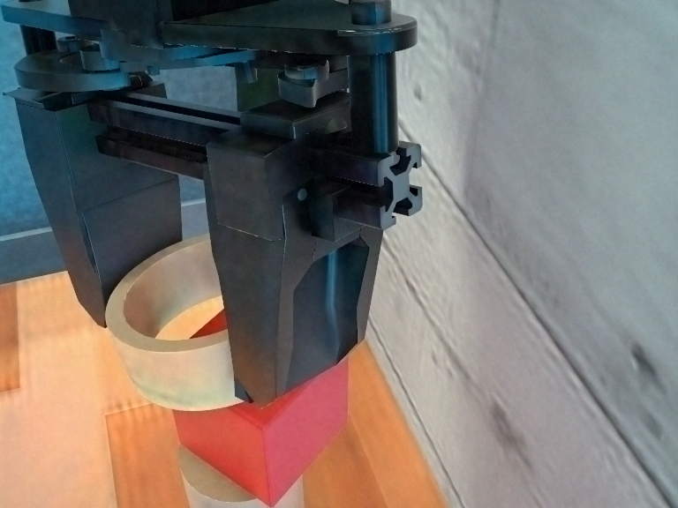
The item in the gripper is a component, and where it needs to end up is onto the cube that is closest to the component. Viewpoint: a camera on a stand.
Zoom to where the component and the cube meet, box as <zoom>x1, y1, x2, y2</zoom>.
<zoom>30, 108, 430, 508</zoom>
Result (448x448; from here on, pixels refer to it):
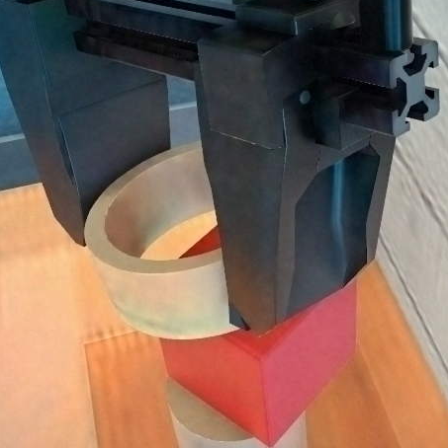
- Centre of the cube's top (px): (253, 271)
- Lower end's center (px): (218, 260)
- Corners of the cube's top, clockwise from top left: (144, 284), (246, 196), (359, 259), (261, 361)
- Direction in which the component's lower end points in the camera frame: [0.19, 0.82, 0.54]
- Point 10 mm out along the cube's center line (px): (249, 236)
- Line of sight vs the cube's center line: 41°
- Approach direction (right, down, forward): [0.00, 0.73, 0.68]
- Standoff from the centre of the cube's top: 5.5 mm
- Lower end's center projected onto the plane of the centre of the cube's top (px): (221, 279)
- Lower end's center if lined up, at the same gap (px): (251, 253)
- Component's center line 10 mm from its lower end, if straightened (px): (212, 224)
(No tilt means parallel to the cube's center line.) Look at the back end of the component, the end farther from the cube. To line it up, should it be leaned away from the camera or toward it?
Toward it
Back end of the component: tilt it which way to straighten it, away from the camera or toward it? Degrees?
Toward the camera, 11°
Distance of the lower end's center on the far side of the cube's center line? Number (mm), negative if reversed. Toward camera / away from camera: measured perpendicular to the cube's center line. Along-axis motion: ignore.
-0.7
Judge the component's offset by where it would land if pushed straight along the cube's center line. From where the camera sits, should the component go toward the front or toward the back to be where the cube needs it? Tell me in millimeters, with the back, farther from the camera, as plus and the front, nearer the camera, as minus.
+0.7 mm
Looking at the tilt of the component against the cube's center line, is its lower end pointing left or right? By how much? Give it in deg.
Right, 9°
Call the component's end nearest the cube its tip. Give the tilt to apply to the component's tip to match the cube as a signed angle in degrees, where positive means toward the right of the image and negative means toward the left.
-9°
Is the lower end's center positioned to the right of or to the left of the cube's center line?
Left
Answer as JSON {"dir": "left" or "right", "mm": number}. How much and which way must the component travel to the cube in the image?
{"dir": "right", "mm": 6.3}
